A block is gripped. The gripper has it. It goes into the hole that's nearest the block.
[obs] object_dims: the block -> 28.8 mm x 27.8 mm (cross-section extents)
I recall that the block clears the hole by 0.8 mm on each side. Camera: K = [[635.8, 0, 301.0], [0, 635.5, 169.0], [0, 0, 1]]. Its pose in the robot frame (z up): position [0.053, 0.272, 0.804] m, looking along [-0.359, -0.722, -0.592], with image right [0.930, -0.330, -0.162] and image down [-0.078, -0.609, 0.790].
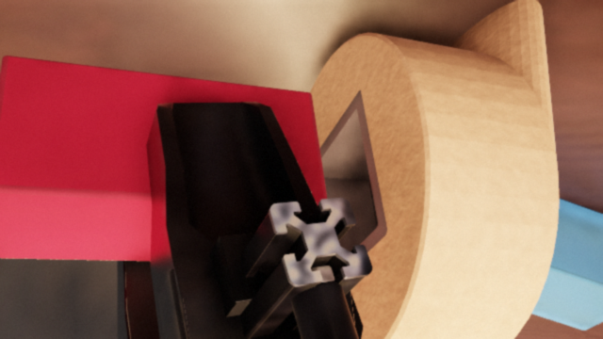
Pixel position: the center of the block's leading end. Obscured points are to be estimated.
(298, 181)
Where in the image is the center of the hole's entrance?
(339, 197)
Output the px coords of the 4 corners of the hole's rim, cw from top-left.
(356, 107), (378, 225), (322, 281), (309, 175)
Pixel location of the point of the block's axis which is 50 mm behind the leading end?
(55, 164)
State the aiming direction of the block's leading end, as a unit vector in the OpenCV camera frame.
[0.93, 0.07, 0.36]
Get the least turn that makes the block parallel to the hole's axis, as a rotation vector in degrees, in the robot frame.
[-1, -1, 0]
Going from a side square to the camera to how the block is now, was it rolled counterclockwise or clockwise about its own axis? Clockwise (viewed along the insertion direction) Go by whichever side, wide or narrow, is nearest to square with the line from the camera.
Counterclockwise
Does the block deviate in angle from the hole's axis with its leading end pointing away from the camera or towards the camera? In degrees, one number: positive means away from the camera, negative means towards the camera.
1
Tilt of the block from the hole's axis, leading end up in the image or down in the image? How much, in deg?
Up, 1°
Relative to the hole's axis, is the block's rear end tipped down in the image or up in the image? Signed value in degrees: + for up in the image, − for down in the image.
-1
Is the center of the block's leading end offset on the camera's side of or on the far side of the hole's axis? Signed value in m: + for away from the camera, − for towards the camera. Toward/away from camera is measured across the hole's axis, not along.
-0.0028
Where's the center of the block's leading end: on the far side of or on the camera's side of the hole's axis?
Camera's side
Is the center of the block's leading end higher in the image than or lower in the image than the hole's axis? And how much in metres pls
Higher, 0.0028 m
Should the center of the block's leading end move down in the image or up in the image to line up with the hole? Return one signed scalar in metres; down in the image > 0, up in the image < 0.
0.0028
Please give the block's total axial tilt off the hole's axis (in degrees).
2°
